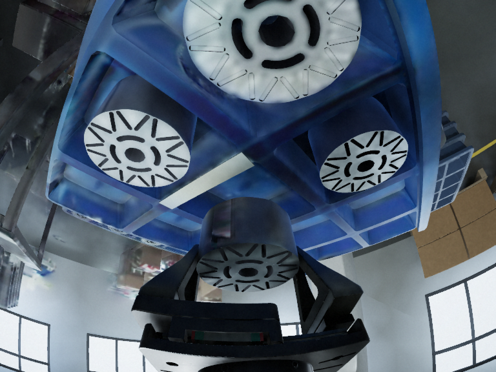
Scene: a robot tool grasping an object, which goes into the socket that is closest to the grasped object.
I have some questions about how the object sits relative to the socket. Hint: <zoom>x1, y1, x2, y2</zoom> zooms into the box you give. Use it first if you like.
<zoom>30, 60, 320, 350</zoom>
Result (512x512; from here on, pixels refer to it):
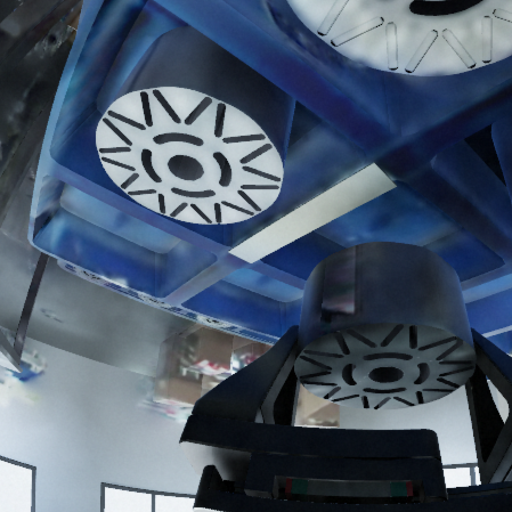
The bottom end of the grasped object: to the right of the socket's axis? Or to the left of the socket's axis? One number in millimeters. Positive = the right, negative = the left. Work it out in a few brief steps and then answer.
Leading end at [382, 299], socket at [388, 263]
Gap along the axis ≈ 29.5 mm
Pushed straight in, it lands at [380, 245]
Its miss has a component of 7.2 px to the left
Scale that way ≈ 1.88 px/mm
Offset = 7.2 / 1.88 = 3.8 mm
Answer: -3.8
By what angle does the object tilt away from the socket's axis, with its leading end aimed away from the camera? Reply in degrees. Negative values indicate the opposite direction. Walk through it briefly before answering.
If it were straight, the object would be seen about 68° from end-on
It's seen about 51° from end-on
Its tail end leans 68 - 51 = 17° nearer to the camera, so its leading end points further from the camera
Answer: 17
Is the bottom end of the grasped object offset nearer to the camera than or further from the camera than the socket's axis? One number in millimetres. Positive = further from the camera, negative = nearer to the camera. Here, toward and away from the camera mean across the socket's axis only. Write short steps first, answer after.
Leading end at [382, 299], socket at [388, 263]
Gap along the axis ≈ 29.5 mm
Pushed straight in, it lands at [380, 245]
Its miss has a component of 17.7 px nearer to the camera
Scale that way ≈ 0.9 px/mm
Offset = 17.7 / 0.9 = 19.7 mm
Answer: -19.7
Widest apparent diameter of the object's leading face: 156 px
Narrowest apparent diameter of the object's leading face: 100 px
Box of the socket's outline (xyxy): [256, 177, 509, 310]
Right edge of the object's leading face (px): [460, 294]
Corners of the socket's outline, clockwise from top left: [256, 259], [400, 177], [509, 263], [381, 310]
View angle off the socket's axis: 63°
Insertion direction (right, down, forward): [-0.04, -0.83, 0.55]
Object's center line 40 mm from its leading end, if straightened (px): [386, 382]
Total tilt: 17°
